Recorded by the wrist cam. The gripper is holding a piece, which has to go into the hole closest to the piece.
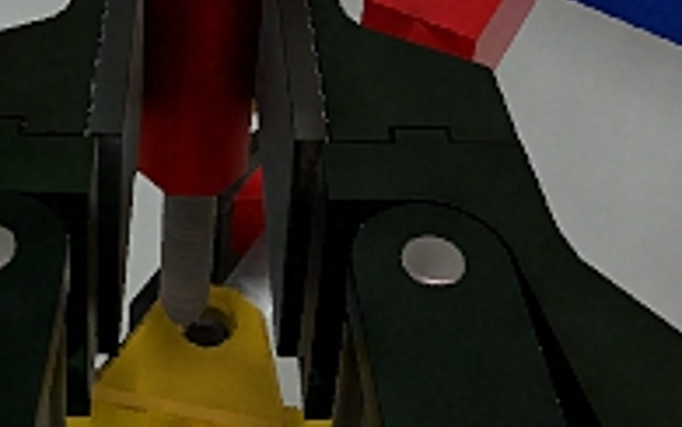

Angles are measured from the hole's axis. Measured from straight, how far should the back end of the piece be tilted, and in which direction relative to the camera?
3°, away from the camera
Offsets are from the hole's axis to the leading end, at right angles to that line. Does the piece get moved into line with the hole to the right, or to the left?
right
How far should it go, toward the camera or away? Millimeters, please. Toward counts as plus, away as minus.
-7 mm
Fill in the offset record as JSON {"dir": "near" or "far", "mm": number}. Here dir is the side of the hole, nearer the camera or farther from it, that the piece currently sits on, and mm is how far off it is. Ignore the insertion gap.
{"dir": "near", "mm": 7}
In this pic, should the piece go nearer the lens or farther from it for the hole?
Farther
